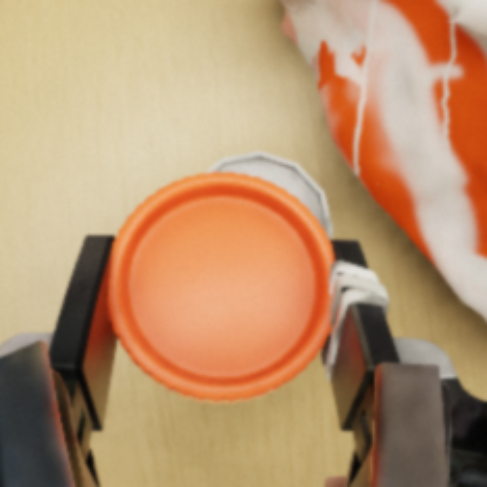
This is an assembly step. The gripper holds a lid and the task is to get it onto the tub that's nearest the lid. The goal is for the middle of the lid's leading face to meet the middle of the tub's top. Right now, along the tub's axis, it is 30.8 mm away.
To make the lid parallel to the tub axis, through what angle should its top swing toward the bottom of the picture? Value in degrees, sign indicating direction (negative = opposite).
14
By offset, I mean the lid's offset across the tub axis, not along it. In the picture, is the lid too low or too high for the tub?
It's too low in the picture.
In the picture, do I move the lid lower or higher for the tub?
Move it higher in the picture.
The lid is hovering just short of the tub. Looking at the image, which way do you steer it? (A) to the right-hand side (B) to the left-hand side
A
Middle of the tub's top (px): (256, 226)
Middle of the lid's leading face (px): (222, 289)
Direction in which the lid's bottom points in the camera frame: [-0.05, 0.25, 0.97]
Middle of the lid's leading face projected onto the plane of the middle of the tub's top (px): (223, 288)
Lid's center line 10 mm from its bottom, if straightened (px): (221, 290)
